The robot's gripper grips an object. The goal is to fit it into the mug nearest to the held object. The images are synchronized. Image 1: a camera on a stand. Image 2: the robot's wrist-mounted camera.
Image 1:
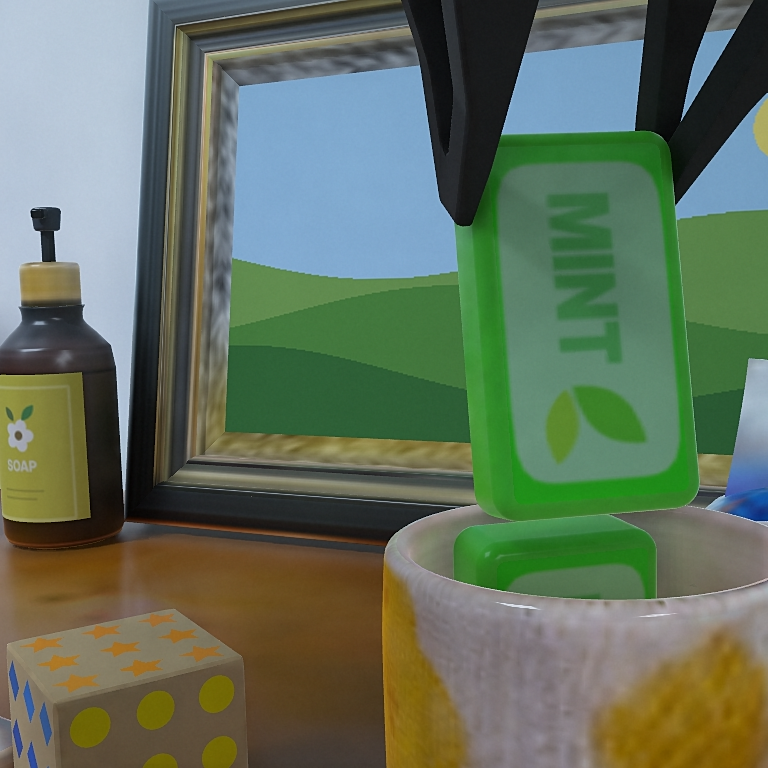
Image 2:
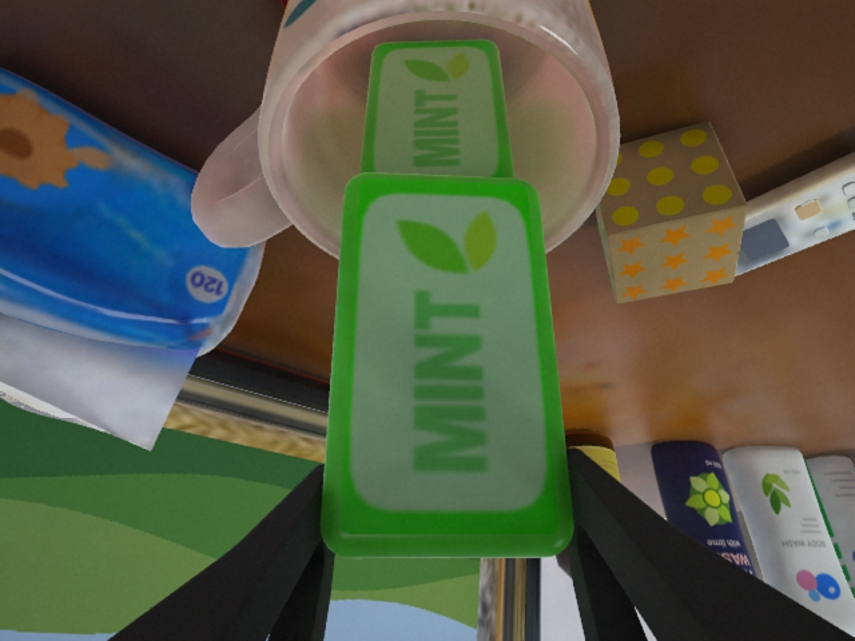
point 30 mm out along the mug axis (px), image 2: (438, 268)
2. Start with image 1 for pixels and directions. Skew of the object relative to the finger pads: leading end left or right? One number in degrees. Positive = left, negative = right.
1
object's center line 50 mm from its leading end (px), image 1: (568, 296)
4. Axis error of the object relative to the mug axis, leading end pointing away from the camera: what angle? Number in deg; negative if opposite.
-9
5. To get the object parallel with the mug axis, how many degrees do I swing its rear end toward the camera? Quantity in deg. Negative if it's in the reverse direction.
9
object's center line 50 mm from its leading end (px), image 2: (442, 382)
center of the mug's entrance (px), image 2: (438, 180)
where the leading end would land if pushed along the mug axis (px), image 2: (439, 181)
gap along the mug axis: 6.3 mm
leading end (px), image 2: (439, 197)
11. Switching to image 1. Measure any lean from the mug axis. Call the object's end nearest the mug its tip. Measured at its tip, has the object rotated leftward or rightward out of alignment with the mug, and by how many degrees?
Rightward, 4°
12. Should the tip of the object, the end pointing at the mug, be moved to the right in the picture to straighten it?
No
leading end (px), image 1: (586, 513)
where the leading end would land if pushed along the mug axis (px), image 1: (586, 539)
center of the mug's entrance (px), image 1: (588, 539)
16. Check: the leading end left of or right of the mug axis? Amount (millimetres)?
left, 0.4 mm
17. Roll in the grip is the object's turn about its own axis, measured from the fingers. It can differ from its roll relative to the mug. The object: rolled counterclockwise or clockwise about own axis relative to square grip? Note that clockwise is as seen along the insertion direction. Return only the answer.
clockwise
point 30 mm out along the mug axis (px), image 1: (587, 409)
